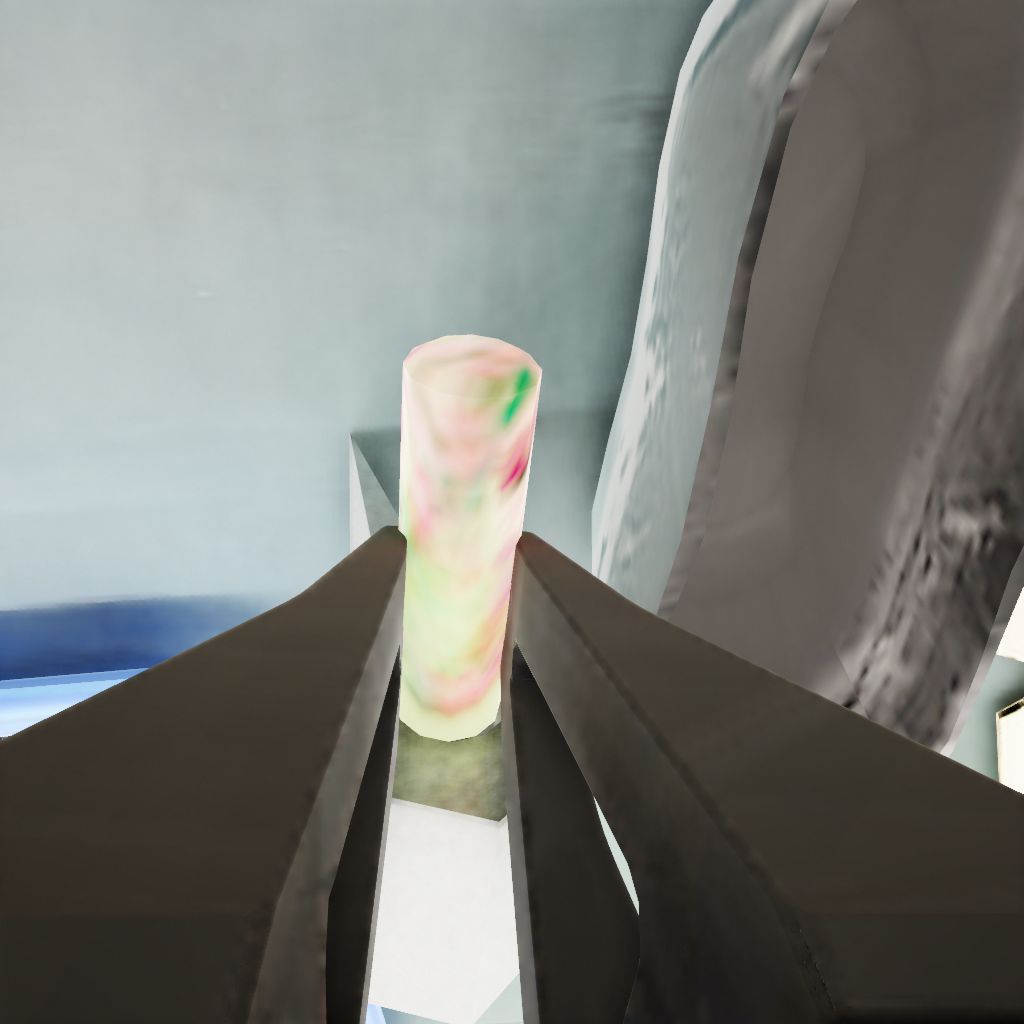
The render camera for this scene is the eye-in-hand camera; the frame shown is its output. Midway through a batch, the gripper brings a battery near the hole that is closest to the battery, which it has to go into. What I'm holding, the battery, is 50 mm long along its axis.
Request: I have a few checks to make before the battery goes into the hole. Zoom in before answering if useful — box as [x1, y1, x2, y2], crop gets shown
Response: [210, 360, 740, 890]
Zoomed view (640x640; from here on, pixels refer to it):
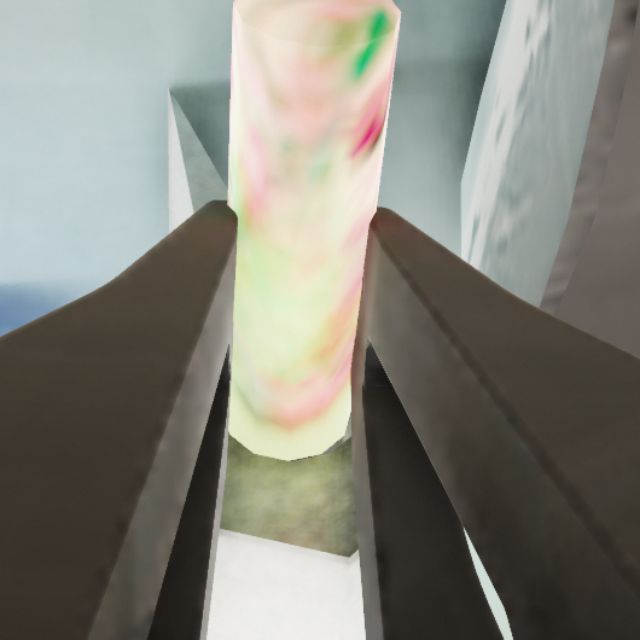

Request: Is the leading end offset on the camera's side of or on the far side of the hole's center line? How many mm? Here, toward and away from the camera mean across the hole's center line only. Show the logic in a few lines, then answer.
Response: Leading end at x=286, y=416, hole at x=290, y=403
Gap along the axis ≈ 1.1 mm
Pushed straight in, it lands at x=285, y=423
Its miss has a component of 20.2 px towards the camera
Scale that way ≈ 6.74 px/mm
Offset = 20.2 / 6.74 = 3.0 mm
Answer: 3.0 mm to the camera's side

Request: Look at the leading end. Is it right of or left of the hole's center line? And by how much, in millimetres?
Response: 0.3 mm left

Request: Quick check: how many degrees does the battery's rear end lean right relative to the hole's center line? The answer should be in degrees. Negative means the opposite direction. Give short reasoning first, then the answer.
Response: Leading end at x=286, y=416
30 mm back along its center line: x=303, y=193
If it were straight, that would be at x=305, y=193
The difference has a component of 1.7 px left
At about 10.73 px/mm, that's 1.7 / 10.73 = 0.2 mm
Its rear end leans asin(0.2 / 30) = 0° that way
Answer: 0

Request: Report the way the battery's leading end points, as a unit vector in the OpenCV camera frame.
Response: [-0.10, 0.82, 0.57]

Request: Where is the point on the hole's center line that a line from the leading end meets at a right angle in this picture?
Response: x=290, y=396

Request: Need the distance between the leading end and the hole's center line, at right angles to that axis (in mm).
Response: 3.0
